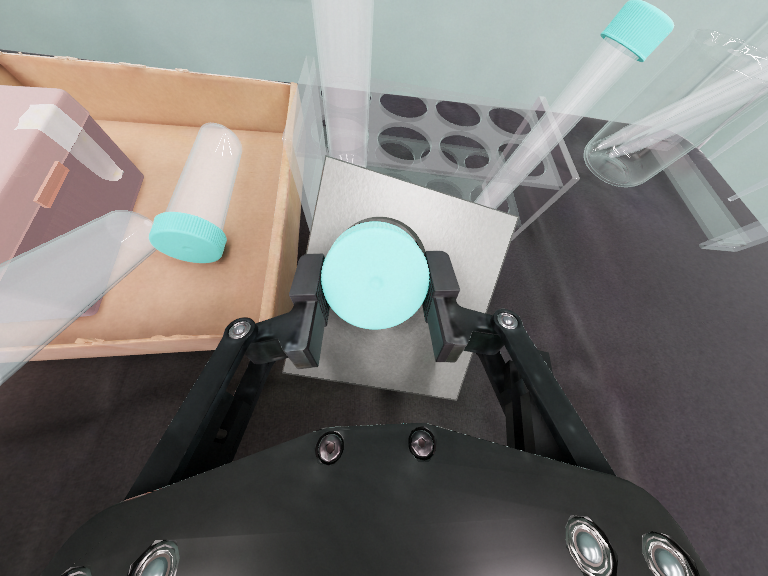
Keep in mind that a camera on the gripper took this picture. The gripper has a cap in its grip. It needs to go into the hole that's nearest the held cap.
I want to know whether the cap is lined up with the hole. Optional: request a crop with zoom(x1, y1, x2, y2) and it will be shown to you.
zoom(260, 170, 450, 360)
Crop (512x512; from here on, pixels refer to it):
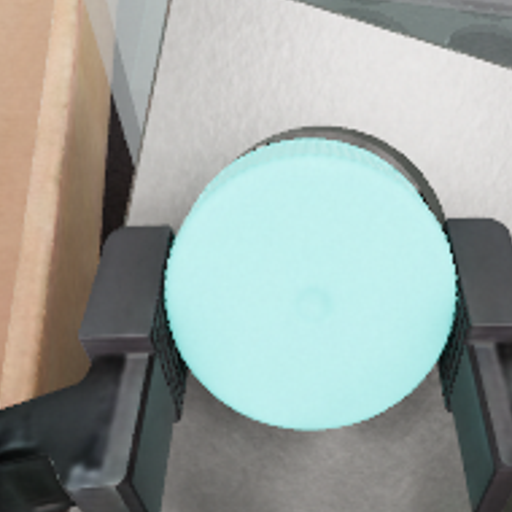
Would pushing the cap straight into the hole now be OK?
Not yet. Tilt the cap's back end 4° right and 10° up in the image, pivoting on its leading end. Move the cap 3.1 mm right. Then guide it straight in.
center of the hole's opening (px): [324, 260]
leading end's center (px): [311, 274]
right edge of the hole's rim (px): [450, 259]
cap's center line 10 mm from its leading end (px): [312, 298]
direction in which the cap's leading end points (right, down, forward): [-0.05, -0.35, 0.93]
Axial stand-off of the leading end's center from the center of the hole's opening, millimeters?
Hard to tell from nearly end-on: roughly 6 to 17 mm. A look from the side would help.
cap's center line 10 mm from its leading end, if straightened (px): [318, 284]
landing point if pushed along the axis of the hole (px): [304, 264]
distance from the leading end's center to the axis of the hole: 3.2 mm
